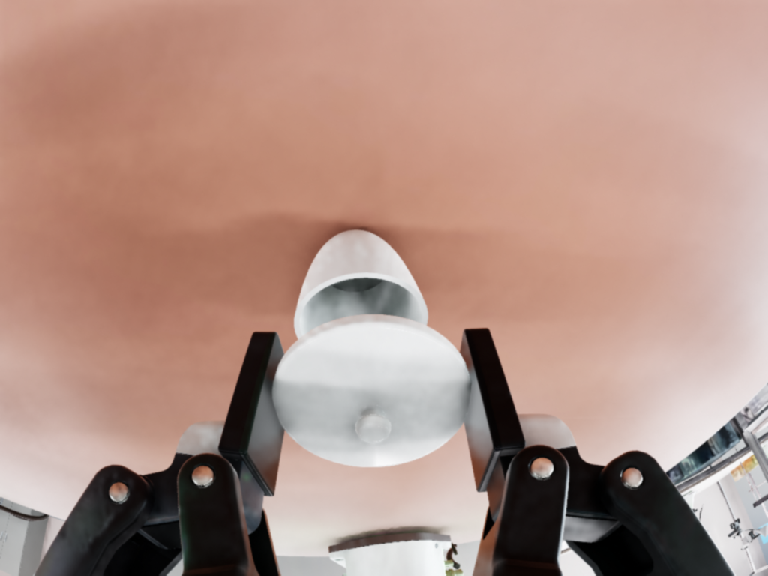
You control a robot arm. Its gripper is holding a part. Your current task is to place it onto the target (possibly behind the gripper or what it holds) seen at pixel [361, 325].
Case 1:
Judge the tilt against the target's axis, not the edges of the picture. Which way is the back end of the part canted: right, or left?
It's canted left.

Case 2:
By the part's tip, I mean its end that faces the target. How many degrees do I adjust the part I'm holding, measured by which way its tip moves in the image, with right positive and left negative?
-3.5°

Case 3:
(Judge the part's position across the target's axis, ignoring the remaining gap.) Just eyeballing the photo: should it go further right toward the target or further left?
It should go further left.

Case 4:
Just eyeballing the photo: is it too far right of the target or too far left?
It's too far right.

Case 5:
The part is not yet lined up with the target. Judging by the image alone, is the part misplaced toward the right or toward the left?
Toward the right

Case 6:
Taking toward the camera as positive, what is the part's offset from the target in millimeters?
4 mm

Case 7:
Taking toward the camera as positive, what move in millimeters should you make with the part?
-4 mm

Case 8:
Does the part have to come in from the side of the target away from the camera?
No

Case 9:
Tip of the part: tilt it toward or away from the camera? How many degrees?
Toward, 14.5°

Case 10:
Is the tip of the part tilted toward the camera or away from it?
away

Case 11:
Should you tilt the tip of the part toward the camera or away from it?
toward
